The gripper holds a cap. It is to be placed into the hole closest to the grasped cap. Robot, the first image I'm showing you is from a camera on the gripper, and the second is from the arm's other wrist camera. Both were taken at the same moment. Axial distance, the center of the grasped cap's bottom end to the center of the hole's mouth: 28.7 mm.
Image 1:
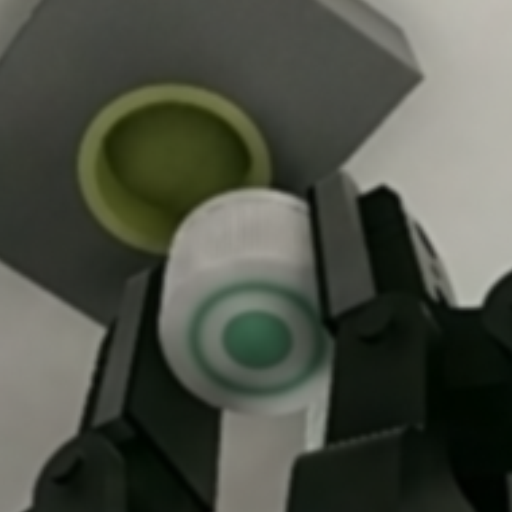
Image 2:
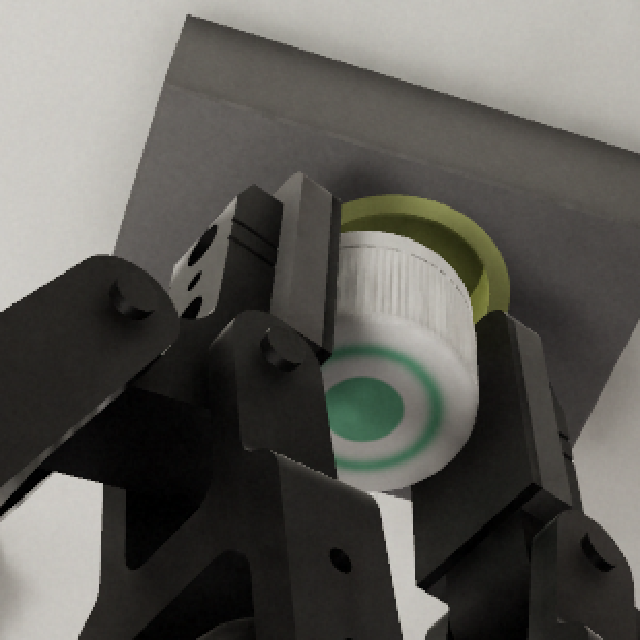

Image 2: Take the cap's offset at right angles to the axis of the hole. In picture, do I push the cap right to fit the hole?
Yes
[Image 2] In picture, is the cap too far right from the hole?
No
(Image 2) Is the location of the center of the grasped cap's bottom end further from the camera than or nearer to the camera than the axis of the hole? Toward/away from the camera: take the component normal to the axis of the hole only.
nearer
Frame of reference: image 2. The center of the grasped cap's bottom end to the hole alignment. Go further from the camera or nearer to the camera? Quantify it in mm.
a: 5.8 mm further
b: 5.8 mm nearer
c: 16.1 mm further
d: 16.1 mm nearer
c
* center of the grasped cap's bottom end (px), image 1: [256, 265]
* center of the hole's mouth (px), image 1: [173, 173]
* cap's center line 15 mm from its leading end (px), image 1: [256, 321]
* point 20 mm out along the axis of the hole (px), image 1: [165, 227]
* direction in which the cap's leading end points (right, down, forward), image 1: [0.09, -0.34, 0.94]
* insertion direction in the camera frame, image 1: [0.08, -0.35, 0.93]
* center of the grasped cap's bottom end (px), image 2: [366, 318]
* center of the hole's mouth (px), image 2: [392, 295]
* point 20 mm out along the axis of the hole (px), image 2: [392, 371]
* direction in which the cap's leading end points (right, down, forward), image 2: [0.00, -0.45, 0.89]
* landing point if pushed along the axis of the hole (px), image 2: [369, 213]
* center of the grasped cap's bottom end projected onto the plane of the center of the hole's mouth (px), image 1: [255, 181]
